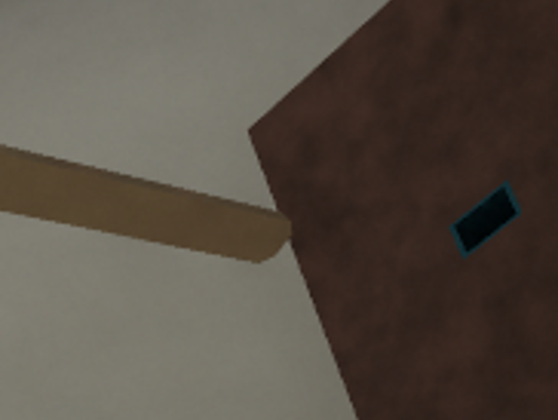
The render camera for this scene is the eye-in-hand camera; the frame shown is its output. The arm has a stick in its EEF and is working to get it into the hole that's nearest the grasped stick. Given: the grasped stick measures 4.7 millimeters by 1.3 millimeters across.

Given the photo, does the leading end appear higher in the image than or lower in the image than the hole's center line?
Lower
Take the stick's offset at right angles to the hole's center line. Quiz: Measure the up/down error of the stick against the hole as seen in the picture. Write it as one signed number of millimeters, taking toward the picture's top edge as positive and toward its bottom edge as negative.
-6 mm
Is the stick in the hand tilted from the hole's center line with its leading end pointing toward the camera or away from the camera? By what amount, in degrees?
Away, 16°
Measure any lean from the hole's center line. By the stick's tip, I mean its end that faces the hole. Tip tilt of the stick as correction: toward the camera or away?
As correction, the tip should be tilted 16° toward the camera.
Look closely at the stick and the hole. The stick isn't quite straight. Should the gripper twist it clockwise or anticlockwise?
clockwise
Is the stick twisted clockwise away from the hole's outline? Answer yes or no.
No
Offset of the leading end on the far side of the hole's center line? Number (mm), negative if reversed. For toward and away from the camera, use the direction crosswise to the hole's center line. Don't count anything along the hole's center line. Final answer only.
3
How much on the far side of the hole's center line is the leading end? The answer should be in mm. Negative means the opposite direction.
3
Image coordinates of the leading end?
[279, 239]
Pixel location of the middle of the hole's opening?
[485, 220]
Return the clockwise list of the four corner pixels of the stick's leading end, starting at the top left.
[290, 214], [300, 223], [267, 265], [258, 255]
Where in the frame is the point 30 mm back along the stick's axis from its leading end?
[74, 194]
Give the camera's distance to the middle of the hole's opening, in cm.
20.2 cm
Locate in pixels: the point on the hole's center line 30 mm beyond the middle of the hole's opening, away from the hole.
[238, 155]
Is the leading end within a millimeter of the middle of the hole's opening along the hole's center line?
No
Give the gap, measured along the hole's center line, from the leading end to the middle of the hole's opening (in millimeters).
20 mm
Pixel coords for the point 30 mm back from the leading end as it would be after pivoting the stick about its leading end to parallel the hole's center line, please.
[3, 174]
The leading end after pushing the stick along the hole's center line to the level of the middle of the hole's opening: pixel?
[442, 278]
